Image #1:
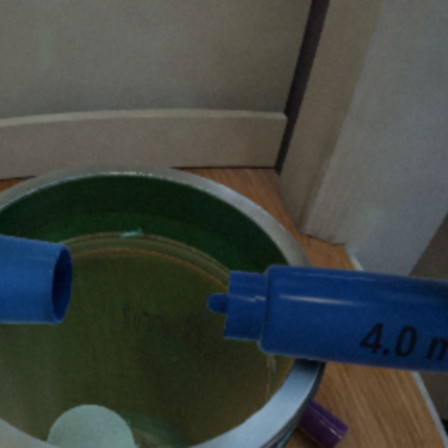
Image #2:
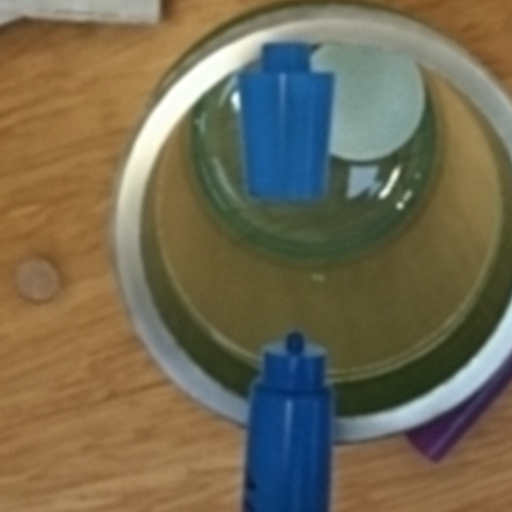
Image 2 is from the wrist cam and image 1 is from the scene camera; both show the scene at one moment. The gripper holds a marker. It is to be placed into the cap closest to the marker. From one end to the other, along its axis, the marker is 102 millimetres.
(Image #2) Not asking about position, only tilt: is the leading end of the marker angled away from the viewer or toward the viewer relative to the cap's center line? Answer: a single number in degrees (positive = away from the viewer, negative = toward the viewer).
4

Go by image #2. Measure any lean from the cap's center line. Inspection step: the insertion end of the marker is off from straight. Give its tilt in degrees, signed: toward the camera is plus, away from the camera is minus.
-4°

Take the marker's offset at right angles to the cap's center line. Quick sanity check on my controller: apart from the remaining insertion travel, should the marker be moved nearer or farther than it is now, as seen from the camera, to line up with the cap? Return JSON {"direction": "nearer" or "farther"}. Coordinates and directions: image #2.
{"direction": "nearer"}

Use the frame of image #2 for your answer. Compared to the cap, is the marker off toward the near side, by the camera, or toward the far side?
Toward the far side, 3.1 mm.

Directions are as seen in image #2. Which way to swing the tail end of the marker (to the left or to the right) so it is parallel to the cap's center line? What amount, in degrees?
right, 4 degrees

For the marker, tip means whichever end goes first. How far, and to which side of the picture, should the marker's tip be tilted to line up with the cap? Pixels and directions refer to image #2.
4° to the left
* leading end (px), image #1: (206, 302)
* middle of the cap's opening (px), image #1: (62, 284)
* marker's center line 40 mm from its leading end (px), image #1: (413, 323)
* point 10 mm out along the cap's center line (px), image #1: (117, 289)
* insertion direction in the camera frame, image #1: [-0.99, -0.10, 0.06]
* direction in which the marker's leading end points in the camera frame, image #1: [-0.98, -0.10, 0.15]
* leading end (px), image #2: (295, 330)
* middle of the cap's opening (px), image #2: (286, 195)
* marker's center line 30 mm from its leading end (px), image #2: (287, 479)
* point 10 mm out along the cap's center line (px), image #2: (286, 249)
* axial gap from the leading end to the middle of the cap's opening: 26.0 mm
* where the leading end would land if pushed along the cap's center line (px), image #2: (295, 193)
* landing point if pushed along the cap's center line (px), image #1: (67, 289)

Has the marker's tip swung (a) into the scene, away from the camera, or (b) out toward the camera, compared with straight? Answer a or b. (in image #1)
a

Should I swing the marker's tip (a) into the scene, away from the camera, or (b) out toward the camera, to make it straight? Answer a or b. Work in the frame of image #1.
b

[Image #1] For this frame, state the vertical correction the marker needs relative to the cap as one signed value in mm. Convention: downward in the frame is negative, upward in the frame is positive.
+0.7 mm

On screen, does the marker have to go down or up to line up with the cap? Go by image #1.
Up
